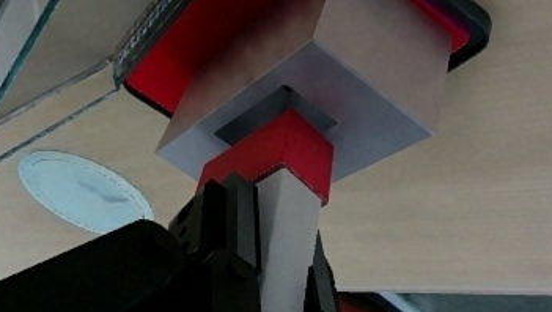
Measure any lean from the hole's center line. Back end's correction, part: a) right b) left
b

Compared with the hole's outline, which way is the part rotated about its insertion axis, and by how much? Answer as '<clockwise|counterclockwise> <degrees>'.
clockwise 7

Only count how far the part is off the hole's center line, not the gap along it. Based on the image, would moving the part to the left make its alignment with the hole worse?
No

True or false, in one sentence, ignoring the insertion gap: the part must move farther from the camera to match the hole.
False, it must not move farther from the camera.

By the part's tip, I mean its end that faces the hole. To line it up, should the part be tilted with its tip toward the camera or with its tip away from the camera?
Tilt it 13° with its tip toward the camera.

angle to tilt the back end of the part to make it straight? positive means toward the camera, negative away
-13°

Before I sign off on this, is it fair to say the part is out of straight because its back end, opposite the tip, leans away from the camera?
No
